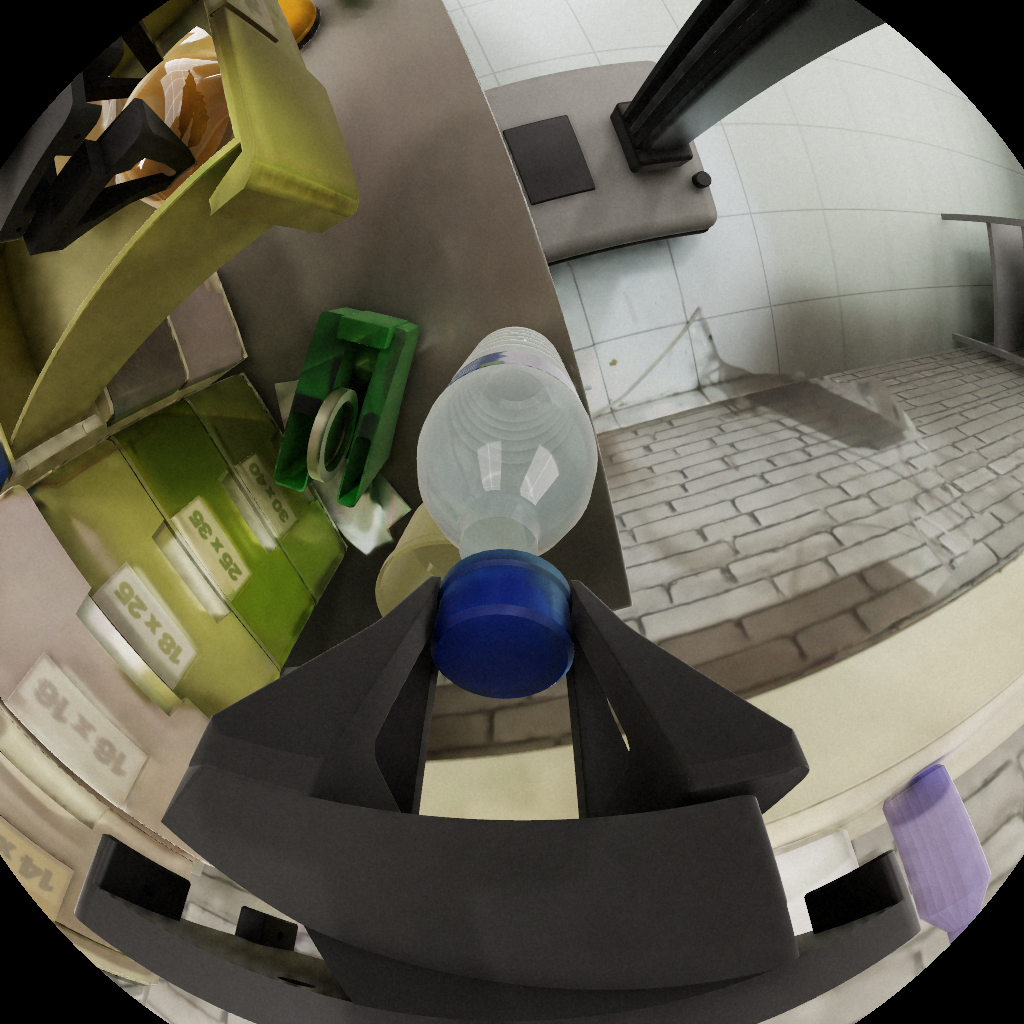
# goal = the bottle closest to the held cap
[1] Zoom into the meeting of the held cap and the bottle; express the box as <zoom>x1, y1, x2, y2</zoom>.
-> <zoom>370, 410, 670, 710</zoom>
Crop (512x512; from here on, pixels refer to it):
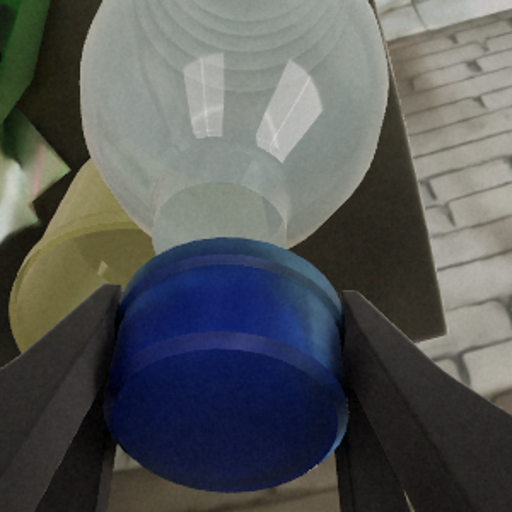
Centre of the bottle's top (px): [219, 240]
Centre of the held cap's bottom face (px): [230, 330]
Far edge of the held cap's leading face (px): [223, 405]
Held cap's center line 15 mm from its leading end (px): [226, 402]
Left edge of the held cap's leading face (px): [116, 320]
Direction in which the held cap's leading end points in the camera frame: [0.02, -0.50, 0.87]
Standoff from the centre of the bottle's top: 30 mm
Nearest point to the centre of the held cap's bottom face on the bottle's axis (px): [209, 348]
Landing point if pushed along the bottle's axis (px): [236, 223]

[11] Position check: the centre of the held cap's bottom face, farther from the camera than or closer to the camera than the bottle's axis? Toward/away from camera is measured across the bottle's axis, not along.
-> Closer

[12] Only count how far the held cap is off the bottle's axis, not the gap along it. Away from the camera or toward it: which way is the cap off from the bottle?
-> toward

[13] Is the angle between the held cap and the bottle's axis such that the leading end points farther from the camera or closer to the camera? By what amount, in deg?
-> 0°
